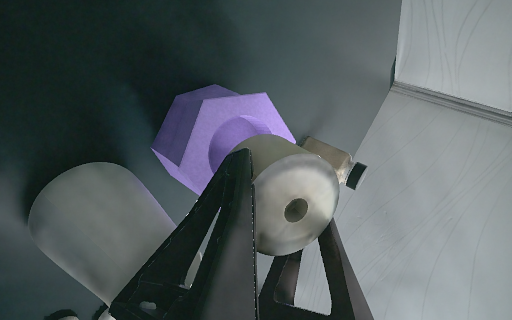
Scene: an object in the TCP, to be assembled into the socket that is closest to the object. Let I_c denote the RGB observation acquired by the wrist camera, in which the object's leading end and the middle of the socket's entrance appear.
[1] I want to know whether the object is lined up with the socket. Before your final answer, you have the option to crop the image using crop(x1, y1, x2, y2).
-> crop(150, 90, 330, 270)
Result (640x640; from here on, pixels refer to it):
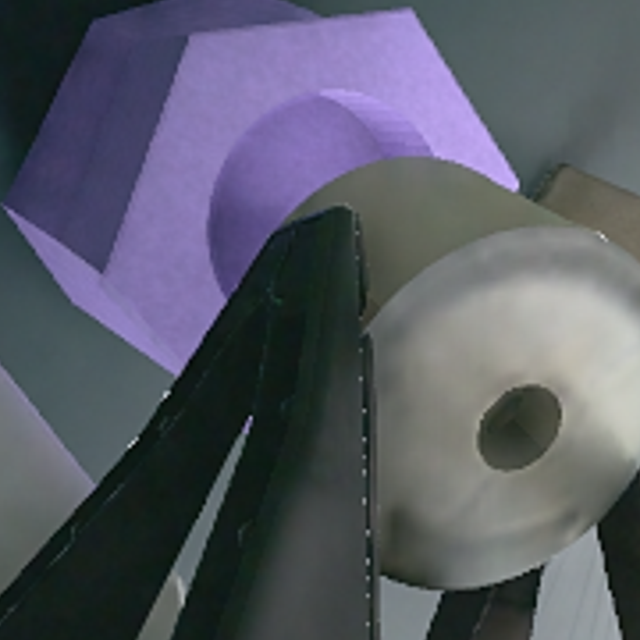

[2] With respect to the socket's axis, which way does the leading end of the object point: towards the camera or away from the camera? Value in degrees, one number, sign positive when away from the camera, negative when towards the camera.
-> 0

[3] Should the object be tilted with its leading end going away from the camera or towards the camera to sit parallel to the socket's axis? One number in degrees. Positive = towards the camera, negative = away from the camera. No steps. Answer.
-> 0

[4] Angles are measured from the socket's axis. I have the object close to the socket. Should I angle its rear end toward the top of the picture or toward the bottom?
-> Top

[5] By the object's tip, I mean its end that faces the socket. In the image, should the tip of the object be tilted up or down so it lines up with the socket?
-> down

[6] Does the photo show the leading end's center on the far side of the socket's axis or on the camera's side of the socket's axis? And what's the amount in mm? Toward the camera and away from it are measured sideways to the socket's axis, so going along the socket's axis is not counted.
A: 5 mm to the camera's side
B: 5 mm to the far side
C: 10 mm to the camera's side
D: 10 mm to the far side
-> A

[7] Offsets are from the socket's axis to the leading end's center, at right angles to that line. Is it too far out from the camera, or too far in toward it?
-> Too far in toward the camera, 5 mm.

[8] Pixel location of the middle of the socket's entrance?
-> (334, 224)

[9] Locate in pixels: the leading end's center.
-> (396, 312)

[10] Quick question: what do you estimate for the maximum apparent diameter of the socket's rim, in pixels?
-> 266

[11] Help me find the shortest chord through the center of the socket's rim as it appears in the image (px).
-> 236

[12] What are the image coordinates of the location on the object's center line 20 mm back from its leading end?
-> (457, 370)

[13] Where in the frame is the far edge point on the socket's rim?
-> (438, 263)

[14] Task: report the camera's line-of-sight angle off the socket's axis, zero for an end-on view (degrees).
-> 27

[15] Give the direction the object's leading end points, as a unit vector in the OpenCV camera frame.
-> [-0.40, -0.34, 0.85]

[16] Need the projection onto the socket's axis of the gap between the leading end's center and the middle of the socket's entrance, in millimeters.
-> 39

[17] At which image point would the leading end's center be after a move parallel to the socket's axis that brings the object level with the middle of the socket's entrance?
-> (295, 270)

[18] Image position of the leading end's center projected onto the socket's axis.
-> (442, 256)

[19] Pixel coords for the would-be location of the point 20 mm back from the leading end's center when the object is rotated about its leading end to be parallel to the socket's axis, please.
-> (468, 343)
